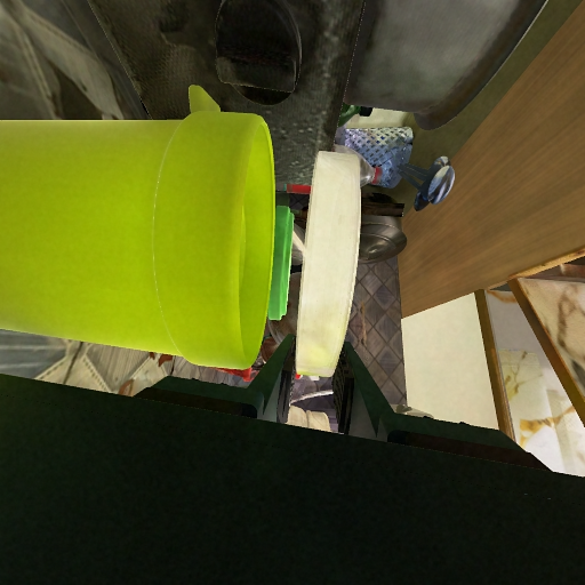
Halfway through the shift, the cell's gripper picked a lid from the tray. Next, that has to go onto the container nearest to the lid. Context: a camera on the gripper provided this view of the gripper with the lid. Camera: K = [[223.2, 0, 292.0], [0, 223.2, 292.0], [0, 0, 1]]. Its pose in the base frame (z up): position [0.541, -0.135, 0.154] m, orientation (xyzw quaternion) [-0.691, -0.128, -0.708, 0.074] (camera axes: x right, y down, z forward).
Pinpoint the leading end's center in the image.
x=308, y=268
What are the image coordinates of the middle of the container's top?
x=264, y=254
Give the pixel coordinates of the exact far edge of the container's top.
x=273, y=257
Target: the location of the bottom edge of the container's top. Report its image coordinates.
x=257, y=357
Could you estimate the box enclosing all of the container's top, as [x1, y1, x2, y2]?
[237, 118, 275, 367]
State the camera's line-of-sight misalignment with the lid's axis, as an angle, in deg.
88 deg
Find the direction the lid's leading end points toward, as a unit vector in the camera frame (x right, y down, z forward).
[-0.99, -0.10, 0.09]
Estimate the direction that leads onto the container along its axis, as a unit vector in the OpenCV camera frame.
[-1.00, -0.08, -0.01]
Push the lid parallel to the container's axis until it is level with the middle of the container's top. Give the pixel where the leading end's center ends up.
x=266, y=265
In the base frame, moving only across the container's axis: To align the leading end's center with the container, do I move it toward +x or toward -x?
-x
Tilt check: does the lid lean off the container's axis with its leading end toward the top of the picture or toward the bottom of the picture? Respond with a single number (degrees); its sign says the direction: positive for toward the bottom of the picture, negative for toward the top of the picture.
0
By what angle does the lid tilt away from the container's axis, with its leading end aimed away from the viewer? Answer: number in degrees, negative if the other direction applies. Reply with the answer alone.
+6
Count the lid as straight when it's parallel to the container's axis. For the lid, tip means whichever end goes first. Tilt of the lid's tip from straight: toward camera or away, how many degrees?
Away, 6°
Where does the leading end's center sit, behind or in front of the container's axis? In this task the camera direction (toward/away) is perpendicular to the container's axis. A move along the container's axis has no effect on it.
Behind
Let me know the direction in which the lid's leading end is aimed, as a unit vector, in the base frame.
[0.10, 0.05, -0.99]
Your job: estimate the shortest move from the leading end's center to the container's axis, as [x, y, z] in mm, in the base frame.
[-18.1, -1.0, 0.0]
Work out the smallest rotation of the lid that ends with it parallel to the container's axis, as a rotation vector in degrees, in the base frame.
[-3, 5, 0]
